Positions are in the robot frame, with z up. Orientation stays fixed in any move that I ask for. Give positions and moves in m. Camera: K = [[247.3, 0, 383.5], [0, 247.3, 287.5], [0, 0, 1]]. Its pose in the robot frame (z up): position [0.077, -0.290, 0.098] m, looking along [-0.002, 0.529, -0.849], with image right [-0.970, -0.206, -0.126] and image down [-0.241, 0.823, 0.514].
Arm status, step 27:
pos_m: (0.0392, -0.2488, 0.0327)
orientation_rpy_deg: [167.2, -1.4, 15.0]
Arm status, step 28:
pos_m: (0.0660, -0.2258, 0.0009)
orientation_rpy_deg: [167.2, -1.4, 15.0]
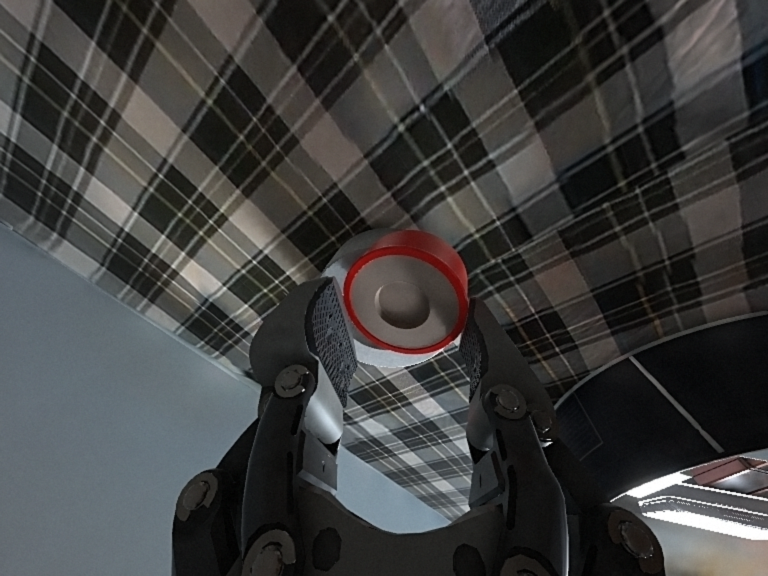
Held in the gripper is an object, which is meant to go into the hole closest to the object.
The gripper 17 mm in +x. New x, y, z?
(0.0830, -0.2258, 0.0009)

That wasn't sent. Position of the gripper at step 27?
(0.0392, -0.2488, 0.0327)

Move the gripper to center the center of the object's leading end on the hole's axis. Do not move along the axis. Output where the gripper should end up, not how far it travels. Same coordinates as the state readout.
(0.0752, -0.1955, 0.0009)
